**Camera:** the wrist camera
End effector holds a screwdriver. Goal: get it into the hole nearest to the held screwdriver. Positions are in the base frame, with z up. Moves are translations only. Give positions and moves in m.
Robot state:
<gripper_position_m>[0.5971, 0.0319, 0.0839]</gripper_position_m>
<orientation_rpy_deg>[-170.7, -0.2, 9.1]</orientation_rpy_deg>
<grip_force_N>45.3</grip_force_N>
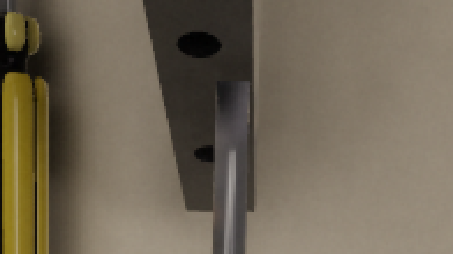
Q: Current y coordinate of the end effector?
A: 0.0319 m
